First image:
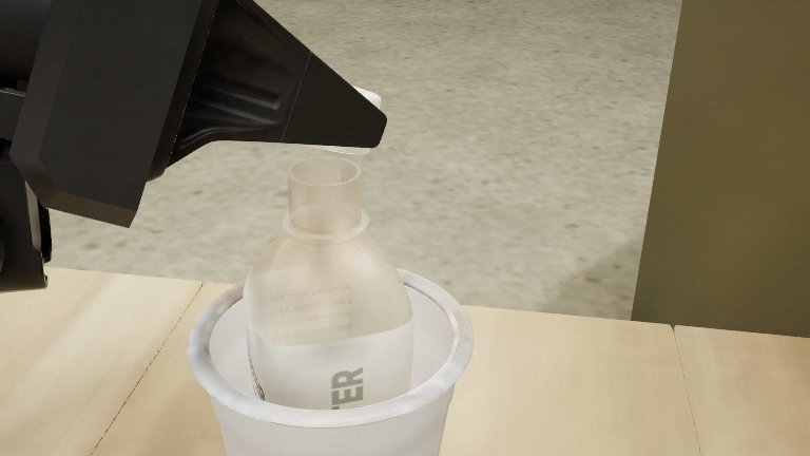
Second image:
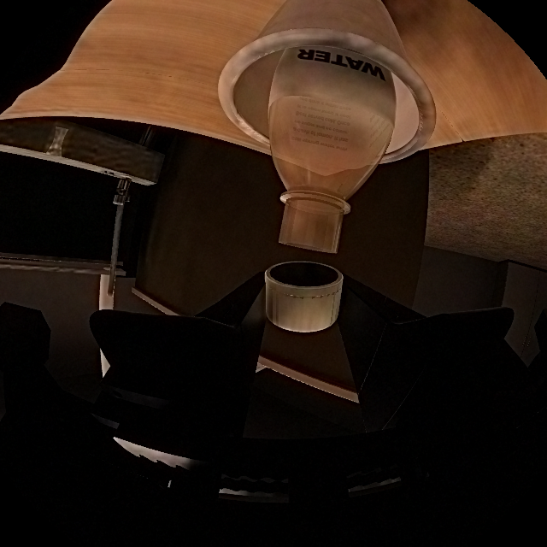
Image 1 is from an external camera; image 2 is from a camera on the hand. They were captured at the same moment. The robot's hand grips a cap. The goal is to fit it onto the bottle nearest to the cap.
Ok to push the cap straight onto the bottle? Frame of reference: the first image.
Not yet. Tilt the cap's back end 14° left and 14° towards the camera, pivoting on its leading end. Then push it straight on.
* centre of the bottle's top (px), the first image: (324, 170)
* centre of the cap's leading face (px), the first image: (321, 141)
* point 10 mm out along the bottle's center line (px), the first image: (323, 142)
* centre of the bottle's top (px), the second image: (307, 247)
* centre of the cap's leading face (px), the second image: (304, 272)
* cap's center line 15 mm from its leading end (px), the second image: (302, 304)
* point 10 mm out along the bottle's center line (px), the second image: (303, 271)
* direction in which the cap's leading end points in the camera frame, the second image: [0.00, -0.94, -0.35]
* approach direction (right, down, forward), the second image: [0.19, -0.98, -0.07]
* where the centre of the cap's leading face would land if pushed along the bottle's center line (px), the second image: (308, 247)
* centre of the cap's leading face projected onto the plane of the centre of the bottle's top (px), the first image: (322, 170)
